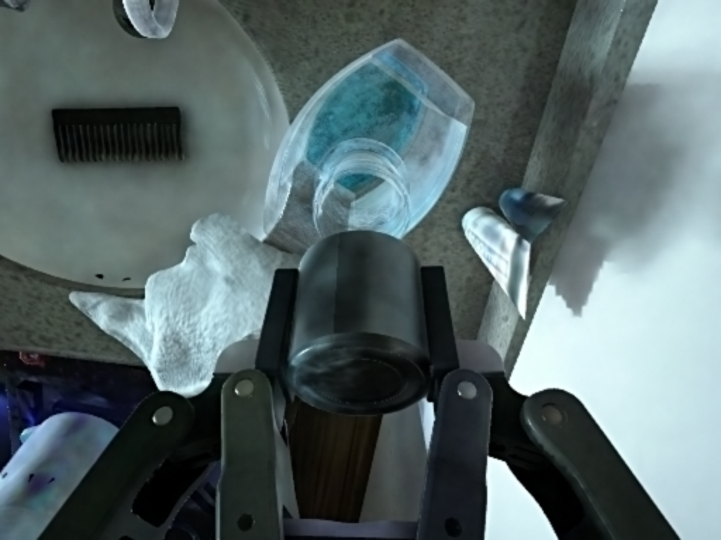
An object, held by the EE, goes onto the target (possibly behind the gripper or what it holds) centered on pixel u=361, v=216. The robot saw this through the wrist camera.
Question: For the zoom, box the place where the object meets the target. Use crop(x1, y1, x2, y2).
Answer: crop(270, 130, 610, 470)
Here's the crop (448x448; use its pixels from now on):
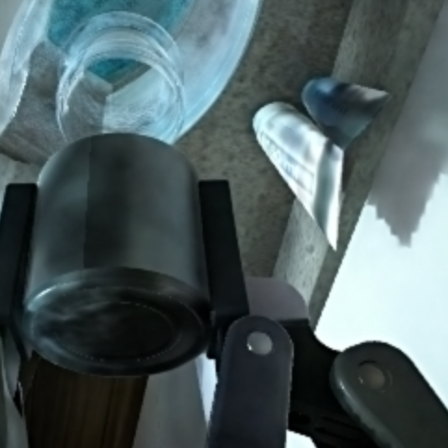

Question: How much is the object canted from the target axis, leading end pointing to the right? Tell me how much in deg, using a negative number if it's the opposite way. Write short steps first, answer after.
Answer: Leading end at (119, 193)
30 mm back along its center line: (117, 288)
If it were straight, that would be at (118, 256)
The difference has a component of 0.5 px to the left
At about 4.56 px/mm, that's 0.5 / 4.56 = 0.1 mm
Its rear end leans asin(0.1 / 30) = 0° that way
Answer: 0

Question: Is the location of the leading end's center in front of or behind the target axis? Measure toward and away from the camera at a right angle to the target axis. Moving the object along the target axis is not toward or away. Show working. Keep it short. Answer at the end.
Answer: Leading end at (119, 193), target at (120, 114)
Gap along the axis ≈ 14.0 mm
Pushed straight on, it lands at (120, 171)
Its miss has a component of 57.0 px away from the viewer
Scale that way ≈ 3.32 px/mm
Offset = 57.0 / 3.32 = 17.2 mm
Answer: Behind

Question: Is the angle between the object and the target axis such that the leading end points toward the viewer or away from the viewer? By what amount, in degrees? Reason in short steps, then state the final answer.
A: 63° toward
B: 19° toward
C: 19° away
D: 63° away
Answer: If it were straight, the object would be seen about 27° from end-on
It's seen about 46° from end-on
Its rear end leans 46 - 27 = 19° away from the viewer, so its leading end points toward the viewer
Answer: B

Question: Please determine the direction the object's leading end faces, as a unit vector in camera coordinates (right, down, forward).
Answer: [0.01, -0.70, 0.71]

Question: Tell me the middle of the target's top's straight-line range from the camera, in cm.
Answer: 15.0 cm

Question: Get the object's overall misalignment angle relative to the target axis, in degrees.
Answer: 19
